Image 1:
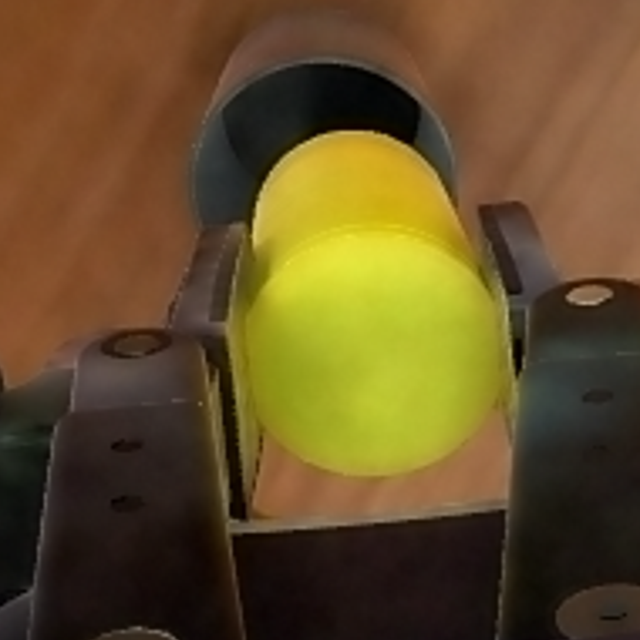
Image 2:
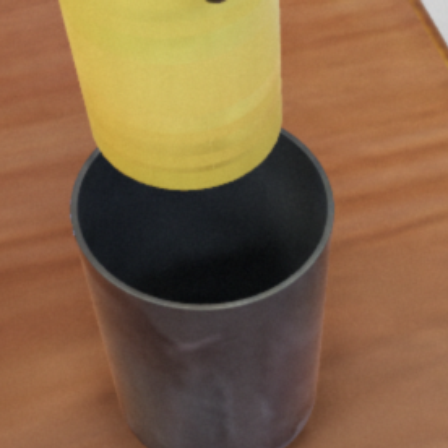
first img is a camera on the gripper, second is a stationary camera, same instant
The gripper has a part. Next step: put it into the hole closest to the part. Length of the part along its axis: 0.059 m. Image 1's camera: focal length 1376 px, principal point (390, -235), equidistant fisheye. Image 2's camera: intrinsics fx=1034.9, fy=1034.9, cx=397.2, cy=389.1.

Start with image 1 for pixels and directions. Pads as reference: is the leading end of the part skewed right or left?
Left

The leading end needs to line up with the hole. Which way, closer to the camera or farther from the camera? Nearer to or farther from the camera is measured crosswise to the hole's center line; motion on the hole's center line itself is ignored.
Closer

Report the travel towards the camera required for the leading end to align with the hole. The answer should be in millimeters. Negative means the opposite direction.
2

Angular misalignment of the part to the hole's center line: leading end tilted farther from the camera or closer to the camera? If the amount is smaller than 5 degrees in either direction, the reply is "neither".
neither

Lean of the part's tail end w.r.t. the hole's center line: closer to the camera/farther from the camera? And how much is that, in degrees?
2 degrees closer
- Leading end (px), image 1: (352, 223)
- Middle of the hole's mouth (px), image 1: (323, 187)
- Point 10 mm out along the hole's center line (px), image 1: (323, 203)
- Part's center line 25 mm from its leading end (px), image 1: (359, 271)
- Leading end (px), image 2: (187, 117)
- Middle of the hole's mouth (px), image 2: (204, 202)
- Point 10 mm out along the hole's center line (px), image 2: (201, 161)
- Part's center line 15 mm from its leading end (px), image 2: (177, 44)
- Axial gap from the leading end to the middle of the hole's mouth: 15 mm
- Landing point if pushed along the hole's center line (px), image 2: (193, 182)
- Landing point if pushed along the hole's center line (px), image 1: (350, 196)
